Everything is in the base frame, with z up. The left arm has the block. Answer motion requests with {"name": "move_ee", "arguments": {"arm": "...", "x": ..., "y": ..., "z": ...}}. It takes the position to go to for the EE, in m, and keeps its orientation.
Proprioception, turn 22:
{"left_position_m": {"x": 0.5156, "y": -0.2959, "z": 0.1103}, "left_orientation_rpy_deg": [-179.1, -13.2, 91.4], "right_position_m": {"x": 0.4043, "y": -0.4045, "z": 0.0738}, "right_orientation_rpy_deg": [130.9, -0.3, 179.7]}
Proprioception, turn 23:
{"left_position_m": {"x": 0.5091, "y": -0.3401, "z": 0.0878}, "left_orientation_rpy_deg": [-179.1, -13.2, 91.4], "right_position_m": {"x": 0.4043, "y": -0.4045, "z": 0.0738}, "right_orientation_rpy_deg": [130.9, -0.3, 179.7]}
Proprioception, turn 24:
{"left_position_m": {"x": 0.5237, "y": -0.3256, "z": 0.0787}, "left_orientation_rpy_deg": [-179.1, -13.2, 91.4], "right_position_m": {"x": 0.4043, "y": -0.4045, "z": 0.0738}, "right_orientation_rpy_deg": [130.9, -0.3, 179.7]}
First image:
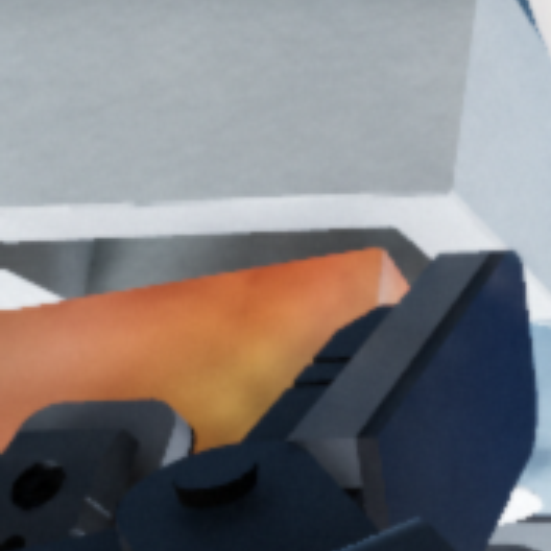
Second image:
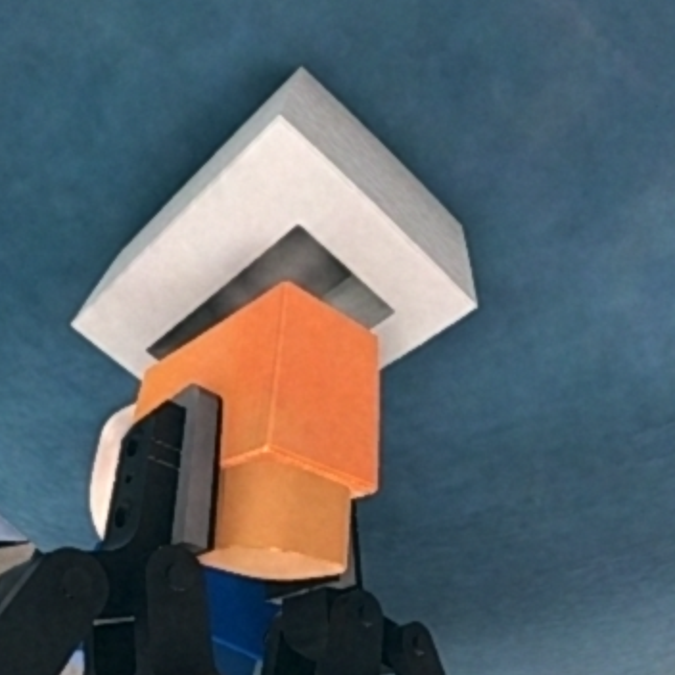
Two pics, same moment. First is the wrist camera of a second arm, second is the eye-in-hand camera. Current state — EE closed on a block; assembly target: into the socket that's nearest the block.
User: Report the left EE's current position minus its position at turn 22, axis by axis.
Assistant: {"x": 0.0081, "y": -0.0297, "z": -0.0316}

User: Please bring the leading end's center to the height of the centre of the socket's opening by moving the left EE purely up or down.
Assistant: {"name": "move_ee", "arguments": {"arm": "left", "x": 0.5237, "y": -0.3256, "z": 0.0690}}

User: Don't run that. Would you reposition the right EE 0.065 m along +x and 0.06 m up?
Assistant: {"name": "move_ee", "arguments": {"arm": "right", "x": 0.4693, "y": -0.4045, "z": 0.1338}}
